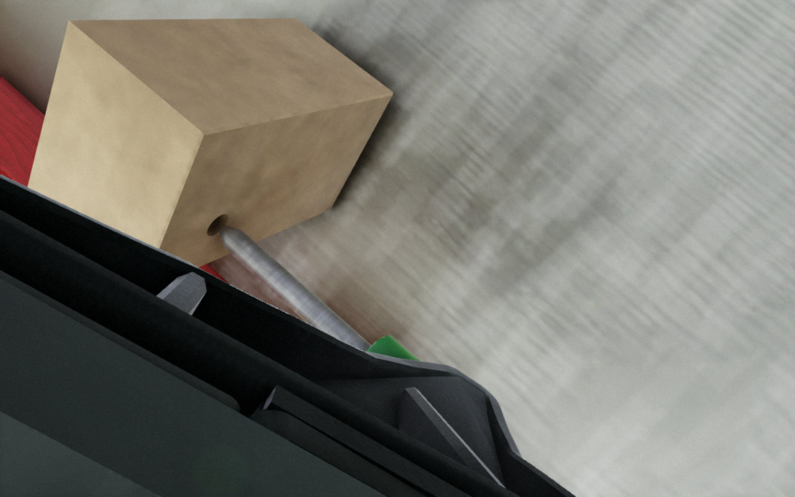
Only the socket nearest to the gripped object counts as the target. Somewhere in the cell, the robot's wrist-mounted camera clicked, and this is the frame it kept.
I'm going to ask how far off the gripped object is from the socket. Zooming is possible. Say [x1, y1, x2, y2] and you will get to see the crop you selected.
[150, 180, 300, 330]
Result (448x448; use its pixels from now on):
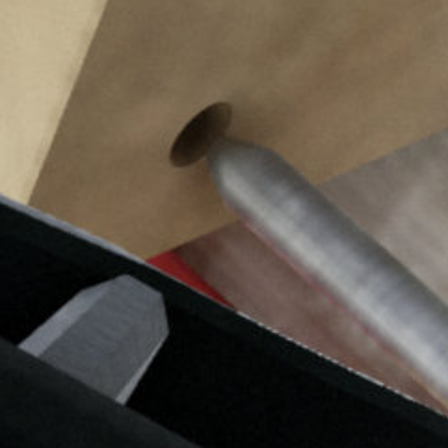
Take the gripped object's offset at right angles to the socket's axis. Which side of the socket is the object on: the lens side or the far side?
the far side
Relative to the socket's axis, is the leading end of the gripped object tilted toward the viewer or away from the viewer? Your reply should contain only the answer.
Away
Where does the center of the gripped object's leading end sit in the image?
[217, 148]
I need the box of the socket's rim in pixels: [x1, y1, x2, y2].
[169, 101, 232, 167]
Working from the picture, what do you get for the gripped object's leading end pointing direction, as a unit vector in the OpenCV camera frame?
[-0.74, -0.61, 0.28]
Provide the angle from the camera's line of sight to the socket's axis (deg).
66°
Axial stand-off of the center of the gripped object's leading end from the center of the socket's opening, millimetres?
0.4 mm
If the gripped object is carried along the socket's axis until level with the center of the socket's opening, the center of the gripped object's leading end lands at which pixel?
[214, 145]
